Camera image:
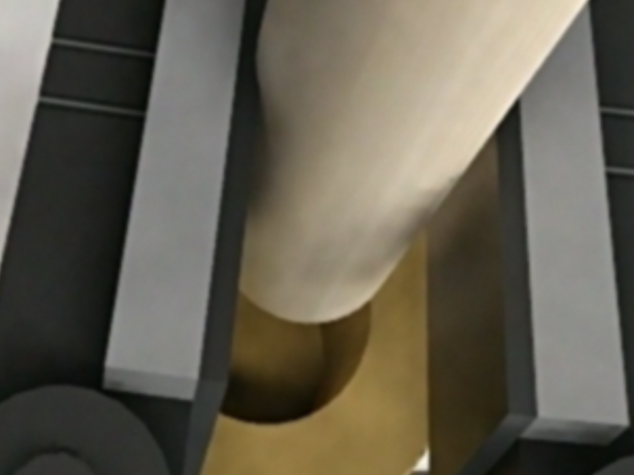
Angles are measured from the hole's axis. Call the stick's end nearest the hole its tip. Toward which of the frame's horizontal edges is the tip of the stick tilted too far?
Toward the top edge
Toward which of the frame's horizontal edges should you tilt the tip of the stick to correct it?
Toward the bottom edge
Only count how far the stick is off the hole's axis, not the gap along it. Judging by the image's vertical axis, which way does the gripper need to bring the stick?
Down
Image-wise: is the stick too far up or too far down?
Too far up
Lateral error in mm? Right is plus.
2.0 mm
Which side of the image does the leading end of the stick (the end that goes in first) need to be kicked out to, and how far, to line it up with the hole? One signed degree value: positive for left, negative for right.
6.0°
